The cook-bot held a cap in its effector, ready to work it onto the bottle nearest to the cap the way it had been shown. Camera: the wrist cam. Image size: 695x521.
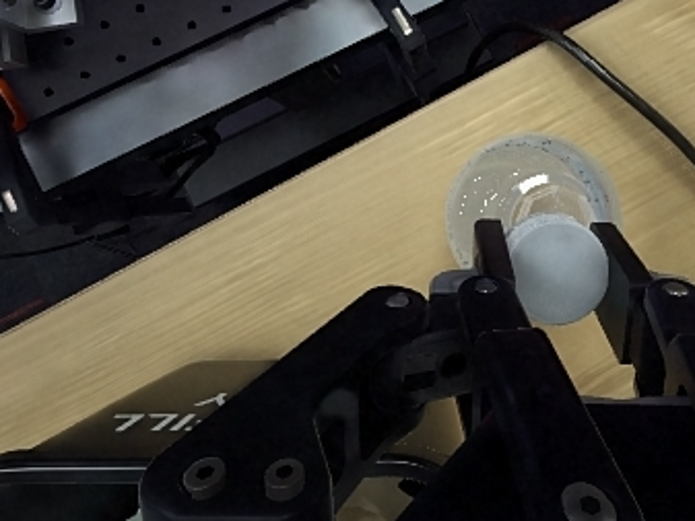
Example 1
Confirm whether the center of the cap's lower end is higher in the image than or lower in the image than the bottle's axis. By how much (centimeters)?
0.98 cm lower

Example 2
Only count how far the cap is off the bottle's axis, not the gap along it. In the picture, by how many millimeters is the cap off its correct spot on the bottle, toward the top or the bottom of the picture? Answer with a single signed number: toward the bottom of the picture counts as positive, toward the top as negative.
+9.8 mm

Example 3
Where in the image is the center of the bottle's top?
[558, 225]

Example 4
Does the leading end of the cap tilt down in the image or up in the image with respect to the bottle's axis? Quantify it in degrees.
4° up

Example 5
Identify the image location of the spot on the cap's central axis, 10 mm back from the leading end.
[555, 271]

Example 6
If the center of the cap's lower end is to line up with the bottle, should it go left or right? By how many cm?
0.47 cm right

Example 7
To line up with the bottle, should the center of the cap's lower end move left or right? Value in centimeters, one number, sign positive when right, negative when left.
0.47

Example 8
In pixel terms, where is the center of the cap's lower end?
[548, 263]

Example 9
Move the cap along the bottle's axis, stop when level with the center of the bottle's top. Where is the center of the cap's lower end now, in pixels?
[542, 260]

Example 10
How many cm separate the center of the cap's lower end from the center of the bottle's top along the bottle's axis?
Can't tell exactly when looking along the axis: about 0.40 to 2.20 cm. A side view would help.
